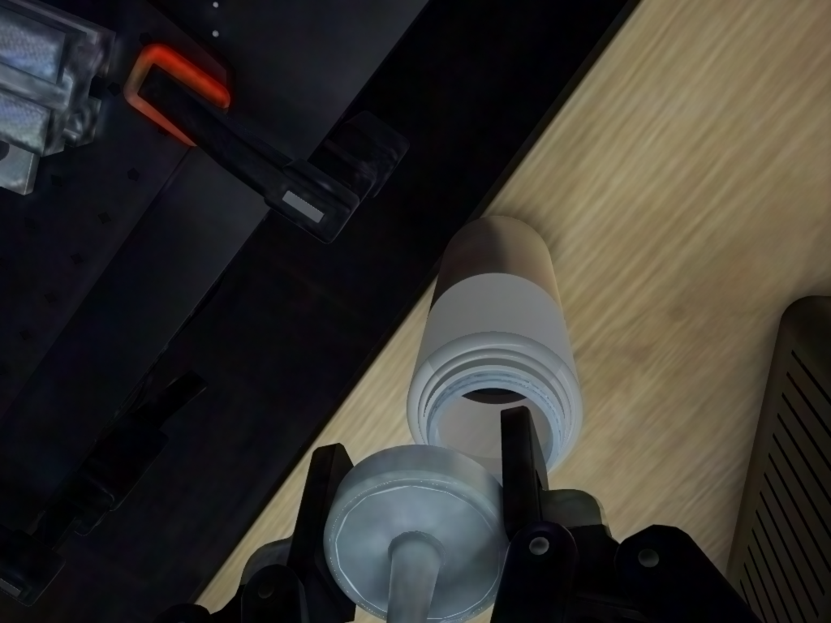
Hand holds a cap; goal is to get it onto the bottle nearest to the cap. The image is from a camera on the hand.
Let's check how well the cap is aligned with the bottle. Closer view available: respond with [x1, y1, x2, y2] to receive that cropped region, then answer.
[190, 223, 590, 623]
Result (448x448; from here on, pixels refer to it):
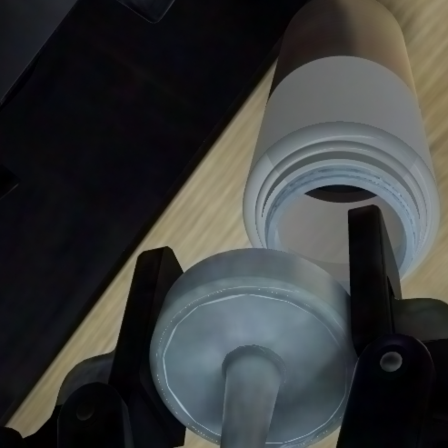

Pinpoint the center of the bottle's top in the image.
(339, 243)

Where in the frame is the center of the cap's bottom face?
(260, 336)

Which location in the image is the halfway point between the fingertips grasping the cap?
(268, 252)

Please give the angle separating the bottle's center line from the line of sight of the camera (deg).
31°

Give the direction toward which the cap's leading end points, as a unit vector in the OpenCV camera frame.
[0.11, -0.36, 0.93]

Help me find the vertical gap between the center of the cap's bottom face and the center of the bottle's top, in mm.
34 mm

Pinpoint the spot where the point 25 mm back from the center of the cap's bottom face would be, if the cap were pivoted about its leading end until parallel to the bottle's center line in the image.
(245, 428)

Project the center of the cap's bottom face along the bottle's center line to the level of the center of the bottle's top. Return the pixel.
(274, 244)

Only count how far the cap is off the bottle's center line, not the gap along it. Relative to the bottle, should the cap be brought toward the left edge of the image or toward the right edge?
It should be brought toward the right edge.

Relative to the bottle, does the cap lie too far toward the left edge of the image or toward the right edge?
It lies too far toward the left edge.

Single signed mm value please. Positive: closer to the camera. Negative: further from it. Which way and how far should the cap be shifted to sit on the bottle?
2

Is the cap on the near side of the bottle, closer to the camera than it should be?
No

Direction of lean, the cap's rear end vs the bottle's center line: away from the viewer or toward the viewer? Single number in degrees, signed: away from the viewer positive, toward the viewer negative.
0
